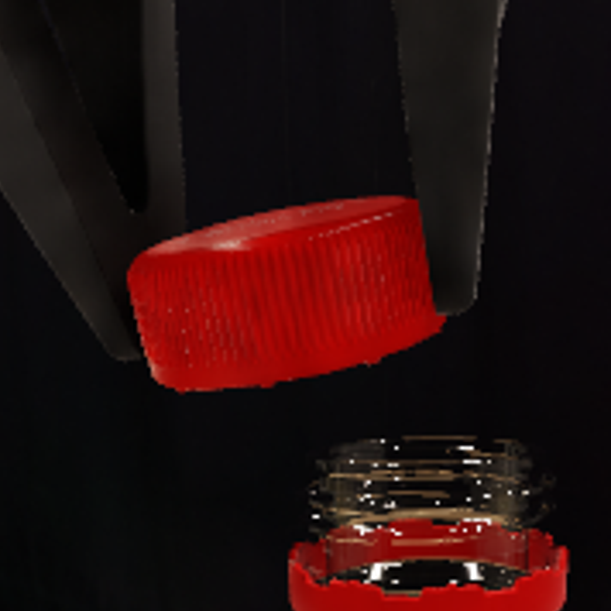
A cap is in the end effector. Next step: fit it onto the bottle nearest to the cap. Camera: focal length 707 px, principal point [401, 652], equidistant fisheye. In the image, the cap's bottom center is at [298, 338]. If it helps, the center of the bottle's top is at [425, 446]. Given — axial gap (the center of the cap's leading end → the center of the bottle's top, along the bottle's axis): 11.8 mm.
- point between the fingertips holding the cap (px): [296, 325]
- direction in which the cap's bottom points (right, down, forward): [0.13, 0.74, 0.66]
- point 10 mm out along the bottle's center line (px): [422, 350]
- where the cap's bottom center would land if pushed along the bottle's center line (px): [304, 452]
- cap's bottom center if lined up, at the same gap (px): [422, 333]

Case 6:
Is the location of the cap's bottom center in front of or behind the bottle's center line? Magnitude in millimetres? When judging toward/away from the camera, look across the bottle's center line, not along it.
Can't tell exactly from this view: somewhere between 4.0 mm in front and 7.0 mm behind. A closer look or another angle would help.

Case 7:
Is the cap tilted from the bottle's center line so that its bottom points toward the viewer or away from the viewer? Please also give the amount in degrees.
away, 18°

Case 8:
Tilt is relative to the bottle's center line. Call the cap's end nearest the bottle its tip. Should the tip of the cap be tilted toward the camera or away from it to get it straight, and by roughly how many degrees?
Toward the camera, 18°

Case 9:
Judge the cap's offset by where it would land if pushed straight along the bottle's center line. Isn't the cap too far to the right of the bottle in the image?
No

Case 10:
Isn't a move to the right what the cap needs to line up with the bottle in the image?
Yes

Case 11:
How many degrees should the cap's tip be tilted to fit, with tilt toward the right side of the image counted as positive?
-7°

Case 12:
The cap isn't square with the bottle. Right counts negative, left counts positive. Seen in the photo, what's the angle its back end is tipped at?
7°
